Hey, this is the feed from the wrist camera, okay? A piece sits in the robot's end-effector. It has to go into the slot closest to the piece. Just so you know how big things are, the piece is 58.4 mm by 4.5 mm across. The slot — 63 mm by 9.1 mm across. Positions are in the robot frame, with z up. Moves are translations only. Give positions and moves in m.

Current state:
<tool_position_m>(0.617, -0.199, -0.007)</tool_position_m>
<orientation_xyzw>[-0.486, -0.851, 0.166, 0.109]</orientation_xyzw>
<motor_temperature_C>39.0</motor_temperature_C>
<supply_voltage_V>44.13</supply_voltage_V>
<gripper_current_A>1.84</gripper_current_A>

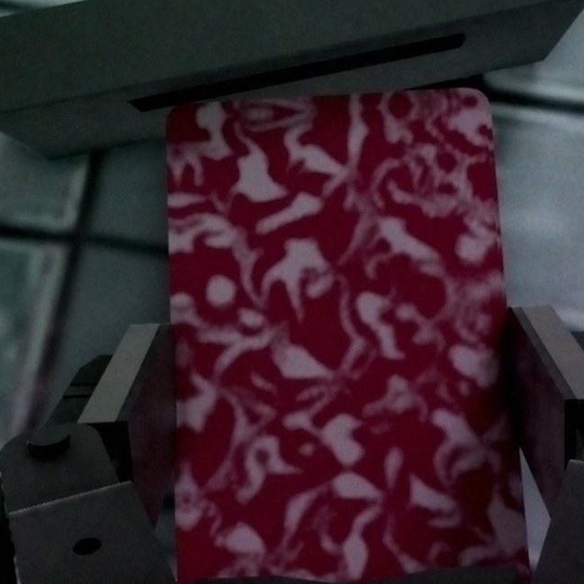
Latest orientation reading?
[-0.486, -0.851, 0.166, 0.109]
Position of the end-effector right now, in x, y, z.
(0.617, -0.199, -0.007)
